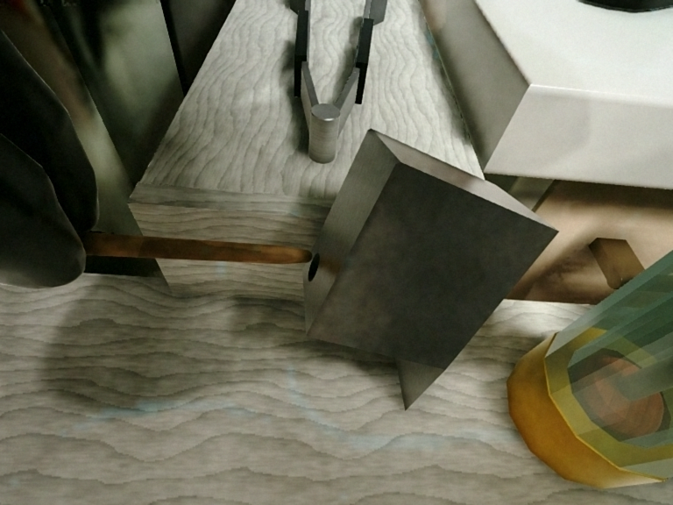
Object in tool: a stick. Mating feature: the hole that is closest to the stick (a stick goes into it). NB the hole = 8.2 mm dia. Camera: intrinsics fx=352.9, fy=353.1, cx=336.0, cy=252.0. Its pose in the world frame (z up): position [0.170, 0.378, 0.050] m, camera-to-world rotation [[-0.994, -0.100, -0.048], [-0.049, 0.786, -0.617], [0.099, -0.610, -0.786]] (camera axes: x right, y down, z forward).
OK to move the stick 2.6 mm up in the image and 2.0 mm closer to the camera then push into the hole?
No. That move goes the wrong way. Swing the stick's back end 13° up in the image and 5° farther from the camera, pivoting on its leading end. Shift the stick 2.6 mm down in the image and 2.0 mm closer to the camera. Then push it straight in.
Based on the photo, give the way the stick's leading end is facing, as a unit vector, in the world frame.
[-0.94, -0.24, -0.25]
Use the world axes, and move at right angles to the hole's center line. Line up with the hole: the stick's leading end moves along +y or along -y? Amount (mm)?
3.3 mm +y
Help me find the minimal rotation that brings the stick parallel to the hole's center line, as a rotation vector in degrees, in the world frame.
[5, -4, -13]
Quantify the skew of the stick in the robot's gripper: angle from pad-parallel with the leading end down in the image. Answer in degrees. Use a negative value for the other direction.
+1
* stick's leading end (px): (312, 256)
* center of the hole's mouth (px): (313, 267)
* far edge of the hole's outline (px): (310, 265)
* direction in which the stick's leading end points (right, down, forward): [0.92, 0.06, 0.39]
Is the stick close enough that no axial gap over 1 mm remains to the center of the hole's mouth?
yes
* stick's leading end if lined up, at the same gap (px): (310, 266)
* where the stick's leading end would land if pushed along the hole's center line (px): (314, 257)
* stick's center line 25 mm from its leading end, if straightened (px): (220, 228)
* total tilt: 14°
